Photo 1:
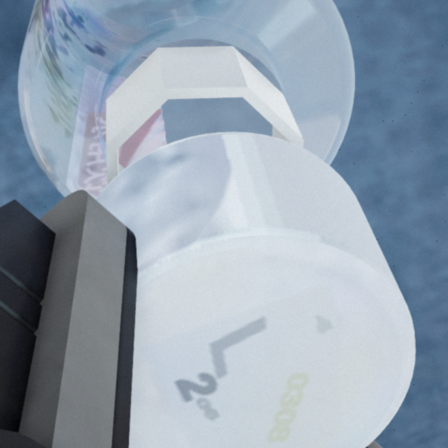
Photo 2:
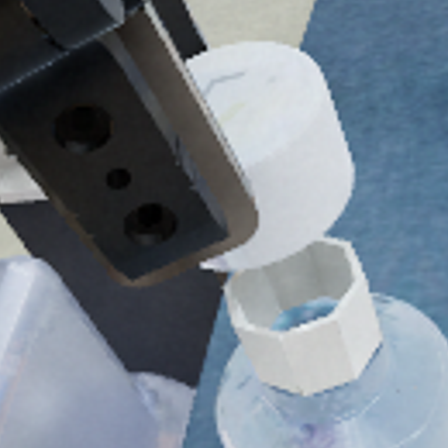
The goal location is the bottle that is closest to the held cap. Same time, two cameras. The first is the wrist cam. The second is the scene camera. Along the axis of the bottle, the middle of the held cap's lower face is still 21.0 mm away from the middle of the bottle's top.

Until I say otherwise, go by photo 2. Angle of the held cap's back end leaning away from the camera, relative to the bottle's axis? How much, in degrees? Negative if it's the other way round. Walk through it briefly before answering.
Leading end at (258, 197)
20 mm back along its center line: (216, 110)
If it were straight, that would be at (219, 102)
The difference has a component of 6.4 px nearer to the camera
At about 3.07 px/mm, that's 6.4 / 3.07 = 2.1 mm
Its back end leans asin(2.1 / 20) = 6° that way, so its leading end points further from the camera
Answer: -6
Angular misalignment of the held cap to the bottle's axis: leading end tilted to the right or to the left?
Right
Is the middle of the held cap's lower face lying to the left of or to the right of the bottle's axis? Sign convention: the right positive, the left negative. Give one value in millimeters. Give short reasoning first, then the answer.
Leading end at (258, 197), bottle at (292, 282)
Gap along the axis ≈ 21.0 mm
Pushed straight on, it lands at (293, 281)
Its miss has a component of 1.3 px to the right
Scale that way ≈ 5.4 px/mm
Offset = 1.3 / 5.4 = 0.2 mm
Answer: 0.2
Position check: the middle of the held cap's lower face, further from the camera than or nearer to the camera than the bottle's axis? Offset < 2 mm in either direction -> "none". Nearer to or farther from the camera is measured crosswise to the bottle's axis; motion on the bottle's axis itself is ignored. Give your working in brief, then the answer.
Photo 2: leading end at (258, 197), bottle at (292, 282)
Photo 1: leading end at (220, 256), bottle at (206, 181)
Let g be the gap along the axis, d the offset away from photo 2's camera, and s the offset to the right in photo 2
s ≈ 0.2 mm
In photo 2 it looks 15.6 mm out along the axis: 0.74 g + 0.68 d = 15.6
In photo 1 it looks 8.6 mm out along the axis: 0.42 g - 0.71 d - 0.56 s = 8.6
Solving: g = 21.0 mm, d = 0.1 mm
Answer: none
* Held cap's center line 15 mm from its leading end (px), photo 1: (239, 340)
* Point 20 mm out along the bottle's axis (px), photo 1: (218, 254)
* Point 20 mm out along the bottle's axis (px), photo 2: (259, 202)
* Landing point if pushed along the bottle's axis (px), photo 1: (206, 179)
